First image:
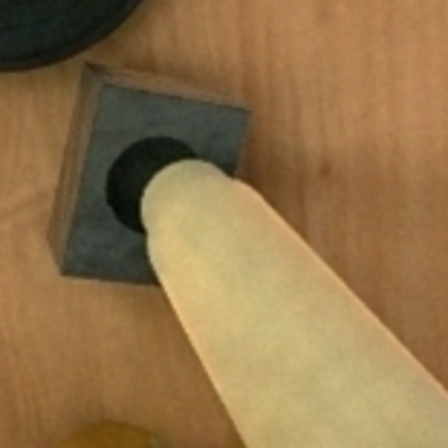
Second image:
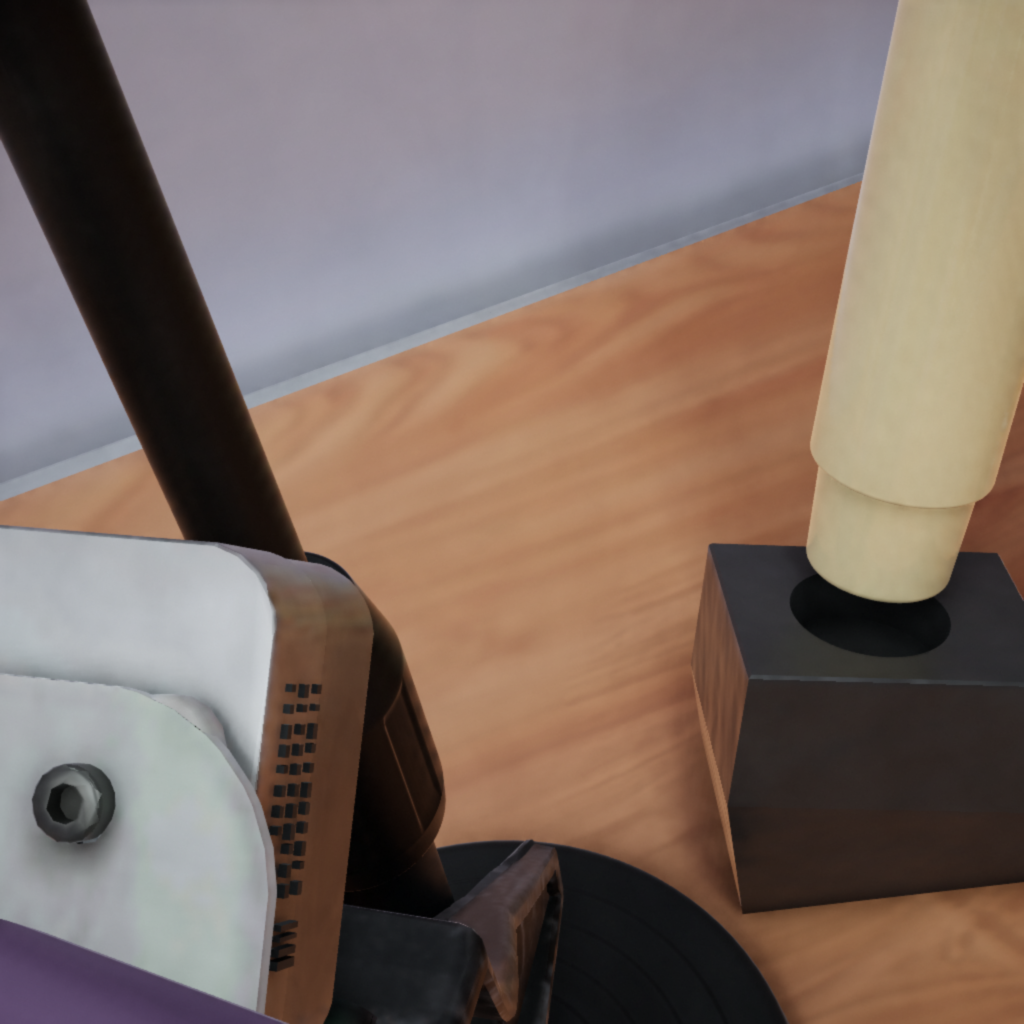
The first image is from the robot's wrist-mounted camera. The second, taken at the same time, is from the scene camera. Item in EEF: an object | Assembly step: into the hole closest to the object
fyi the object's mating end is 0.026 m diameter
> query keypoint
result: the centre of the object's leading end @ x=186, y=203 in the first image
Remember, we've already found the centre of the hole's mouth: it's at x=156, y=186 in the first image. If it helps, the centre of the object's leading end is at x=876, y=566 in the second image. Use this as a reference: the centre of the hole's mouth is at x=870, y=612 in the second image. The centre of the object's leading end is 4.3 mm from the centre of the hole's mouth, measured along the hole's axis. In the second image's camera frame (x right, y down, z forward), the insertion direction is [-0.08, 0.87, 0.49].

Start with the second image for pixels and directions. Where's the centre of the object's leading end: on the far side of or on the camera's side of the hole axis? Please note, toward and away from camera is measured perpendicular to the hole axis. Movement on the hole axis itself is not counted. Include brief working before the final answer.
The second image: leading end at x=876, y=566, hole at x=870, y=612
The first image: leading end at x=186, y=203, hole at x=156, y=186
Let g be the gap along the axis, d the offset away from the second image's camera, and s the offset to the right in the second image
s ≈ -0.4 mm
In the second image it looks 7.9 mm out along the axis: 0.86 g + 0.51 d = 7.9
In the first image it looks 8.5 mm out along the axis: 0.43 g + 0.83 d + 0.35 s = 8.5
Solving: g = 4.3 mm, d = 8.2 mm
Answer: Far side
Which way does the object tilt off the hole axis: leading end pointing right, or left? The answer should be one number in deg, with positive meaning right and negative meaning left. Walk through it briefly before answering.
Leading end at x=876, y=566
50 mm back along its center line: x=939, y=304
If it were straight, that would be at x=929, y=303
The difference has a component of 11.0 px right
At about 6.3 px/mm, that's 11.0 / 6.3 = 1.7 mm
Its rear end leans asin(1.7 / 50) = 2° that way, so its leading end points left
Answer: -2
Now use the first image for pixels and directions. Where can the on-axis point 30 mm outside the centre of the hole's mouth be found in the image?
x=189, y=229
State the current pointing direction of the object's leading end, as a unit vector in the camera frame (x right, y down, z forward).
[-0.31, -0.35, 0.89]
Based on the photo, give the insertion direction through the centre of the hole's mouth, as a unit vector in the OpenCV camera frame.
[-0.32, -0.32, 0.89]
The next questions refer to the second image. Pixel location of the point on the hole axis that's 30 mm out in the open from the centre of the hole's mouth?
x=900, y=458
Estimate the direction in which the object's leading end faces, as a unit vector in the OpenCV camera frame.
[-0.11, 0.86, 0.50]
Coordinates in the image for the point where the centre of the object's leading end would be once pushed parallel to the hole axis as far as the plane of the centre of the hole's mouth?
x=872, y=587
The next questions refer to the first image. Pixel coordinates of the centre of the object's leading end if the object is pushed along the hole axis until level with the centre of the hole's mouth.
x=181, y=197
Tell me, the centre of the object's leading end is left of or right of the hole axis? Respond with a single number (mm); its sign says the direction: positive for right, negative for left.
+7.1
